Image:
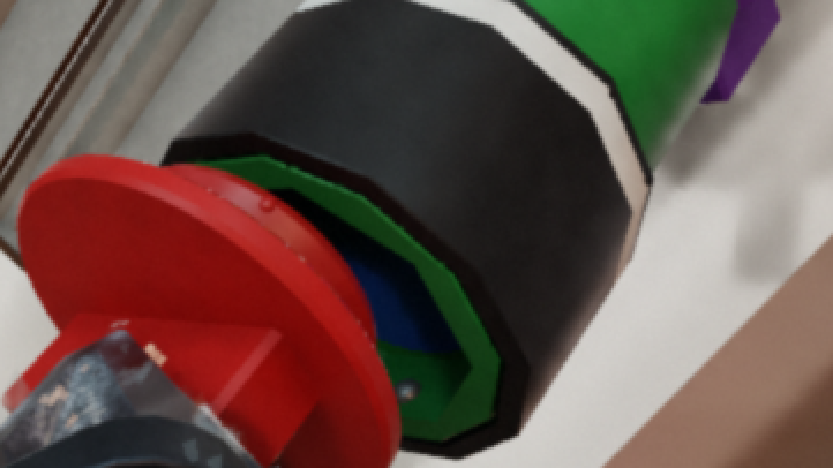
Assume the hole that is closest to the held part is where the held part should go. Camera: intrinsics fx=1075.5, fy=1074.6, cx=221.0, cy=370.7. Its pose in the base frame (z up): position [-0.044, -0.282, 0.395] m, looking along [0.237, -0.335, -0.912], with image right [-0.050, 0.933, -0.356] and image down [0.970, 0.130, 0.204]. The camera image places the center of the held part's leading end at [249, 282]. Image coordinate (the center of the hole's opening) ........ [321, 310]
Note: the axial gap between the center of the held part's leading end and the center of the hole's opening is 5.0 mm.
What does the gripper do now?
Tilt the held part's back end 2° away from the viewer, pivoting on its leading end. Shift the held part 10.0 mm to the right and 2.4 mm away from the viewer. Then push it straight in.

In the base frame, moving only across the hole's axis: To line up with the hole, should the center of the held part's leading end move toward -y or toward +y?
+y

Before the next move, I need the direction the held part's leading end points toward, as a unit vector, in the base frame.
[-0.60, 0.29, -0.74]

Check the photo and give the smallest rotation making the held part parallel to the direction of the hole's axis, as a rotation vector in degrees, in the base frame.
[1, 2, 0]

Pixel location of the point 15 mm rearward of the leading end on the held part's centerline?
[184, 359]

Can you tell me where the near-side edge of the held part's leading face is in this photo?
[302, 208]

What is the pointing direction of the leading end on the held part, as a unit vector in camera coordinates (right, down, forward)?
[0.57, -0.70, 0.44]

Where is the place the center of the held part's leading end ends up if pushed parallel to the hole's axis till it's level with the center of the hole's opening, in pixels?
[270, 257]

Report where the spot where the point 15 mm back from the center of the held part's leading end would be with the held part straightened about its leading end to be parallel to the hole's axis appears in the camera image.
[183, 361]
